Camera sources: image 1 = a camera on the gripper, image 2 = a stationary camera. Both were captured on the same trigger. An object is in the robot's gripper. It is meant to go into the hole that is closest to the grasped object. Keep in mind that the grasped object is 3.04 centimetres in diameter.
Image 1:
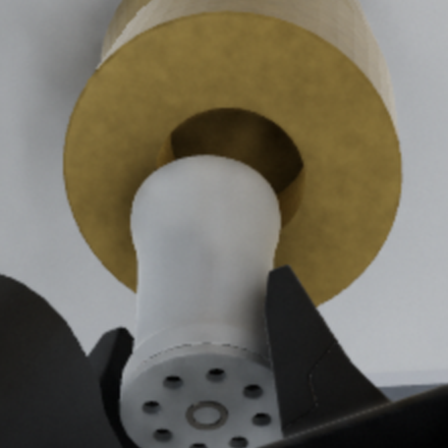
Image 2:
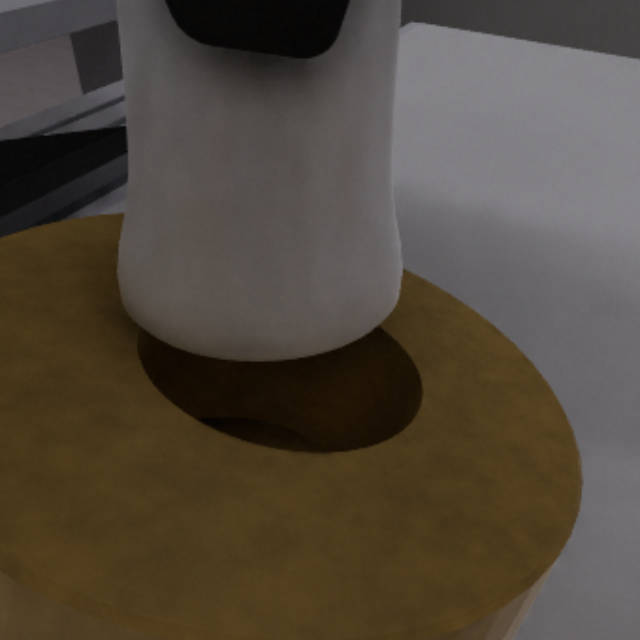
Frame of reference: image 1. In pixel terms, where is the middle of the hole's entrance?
x=230, y=178
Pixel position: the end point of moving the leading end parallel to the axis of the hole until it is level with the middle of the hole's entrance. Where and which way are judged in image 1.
x=207, y=204
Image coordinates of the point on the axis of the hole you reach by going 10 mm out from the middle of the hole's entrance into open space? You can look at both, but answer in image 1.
x=225, y=199
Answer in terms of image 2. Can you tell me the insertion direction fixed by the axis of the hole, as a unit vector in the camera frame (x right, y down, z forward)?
[-0.35, 0.86, 0.37]
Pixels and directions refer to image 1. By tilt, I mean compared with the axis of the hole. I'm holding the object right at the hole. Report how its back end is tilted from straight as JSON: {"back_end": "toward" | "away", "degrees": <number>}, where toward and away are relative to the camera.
{"back_end": "away", "degrees": 11}
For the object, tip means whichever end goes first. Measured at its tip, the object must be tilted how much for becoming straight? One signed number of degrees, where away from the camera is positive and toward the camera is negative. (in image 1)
+11°
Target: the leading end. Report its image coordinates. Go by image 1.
x=205, y=212
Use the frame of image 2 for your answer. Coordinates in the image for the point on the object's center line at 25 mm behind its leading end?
x=266, y=73
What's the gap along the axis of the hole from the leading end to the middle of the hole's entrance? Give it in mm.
3.7 mm
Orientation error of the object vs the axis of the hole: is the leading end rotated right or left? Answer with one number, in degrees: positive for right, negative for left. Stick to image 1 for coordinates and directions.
-9
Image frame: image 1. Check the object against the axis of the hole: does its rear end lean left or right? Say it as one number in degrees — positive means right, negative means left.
9
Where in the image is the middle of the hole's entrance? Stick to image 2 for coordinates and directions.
x=290, y=356
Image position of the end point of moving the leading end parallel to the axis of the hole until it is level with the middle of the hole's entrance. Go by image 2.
x=260, y=318
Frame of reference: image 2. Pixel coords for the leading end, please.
x=267, y=291
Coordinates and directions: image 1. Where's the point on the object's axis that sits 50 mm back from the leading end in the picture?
x=206, y=391
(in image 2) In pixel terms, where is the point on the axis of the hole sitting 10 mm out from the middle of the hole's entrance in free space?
x=314, y=279
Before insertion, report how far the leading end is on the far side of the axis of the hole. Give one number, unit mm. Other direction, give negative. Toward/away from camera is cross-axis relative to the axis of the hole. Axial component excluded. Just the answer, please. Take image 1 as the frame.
6.9
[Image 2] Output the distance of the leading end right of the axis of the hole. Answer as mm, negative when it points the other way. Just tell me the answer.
-4.4
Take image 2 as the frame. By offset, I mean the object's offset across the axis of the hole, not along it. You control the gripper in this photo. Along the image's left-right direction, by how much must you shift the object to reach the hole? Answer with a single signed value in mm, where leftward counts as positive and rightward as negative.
-4.4 mm
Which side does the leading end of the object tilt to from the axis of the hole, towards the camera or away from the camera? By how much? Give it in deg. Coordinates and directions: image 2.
Away, 3 degrees
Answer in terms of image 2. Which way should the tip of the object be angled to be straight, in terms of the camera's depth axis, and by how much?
Toward the camera, 3°
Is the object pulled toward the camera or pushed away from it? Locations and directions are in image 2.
pushed
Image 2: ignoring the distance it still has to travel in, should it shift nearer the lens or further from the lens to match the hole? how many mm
nearer the lens, 6.2 mm
